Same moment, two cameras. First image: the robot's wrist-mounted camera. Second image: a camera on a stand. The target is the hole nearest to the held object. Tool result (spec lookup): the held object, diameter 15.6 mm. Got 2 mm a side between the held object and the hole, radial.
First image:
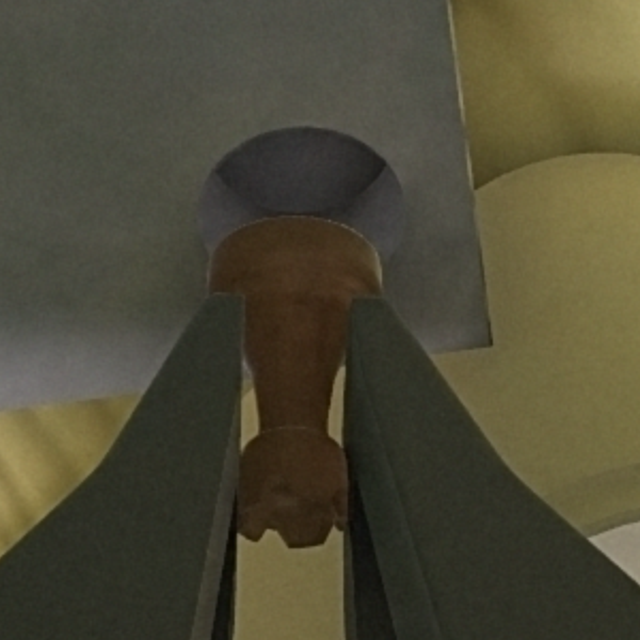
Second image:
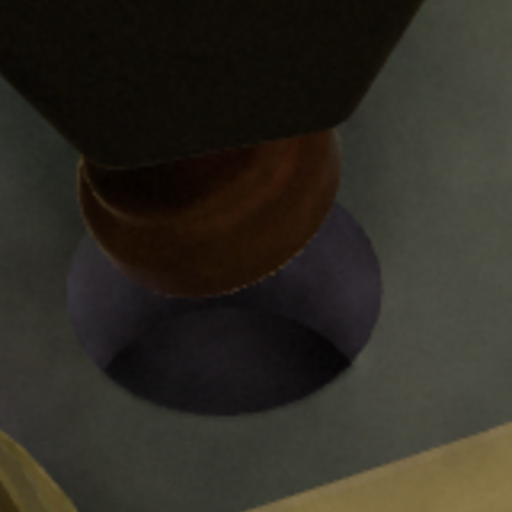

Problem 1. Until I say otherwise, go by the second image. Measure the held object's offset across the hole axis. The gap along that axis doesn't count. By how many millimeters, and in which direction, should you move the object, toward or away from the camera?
0.8 mm toward the camera
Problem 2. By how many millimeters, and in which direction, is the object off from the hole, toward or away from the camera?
0.8 mm away from the camera
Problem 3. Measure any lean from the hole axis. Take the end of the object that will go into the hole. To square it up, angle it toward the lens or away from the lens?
Toward the lens
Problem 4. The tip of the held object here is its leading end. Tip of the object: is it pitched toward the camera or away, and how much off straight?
Away, 3°
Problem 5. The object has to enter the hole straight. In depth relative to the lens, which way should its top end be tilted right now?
Away from the lens
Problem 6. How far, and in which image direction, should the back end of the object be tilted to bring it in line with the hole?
19° to the right
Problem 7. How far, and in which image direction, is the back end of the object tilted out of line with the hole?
19° to the left
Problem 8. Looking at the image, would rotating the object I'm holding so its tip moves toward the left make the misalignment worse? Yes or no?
No
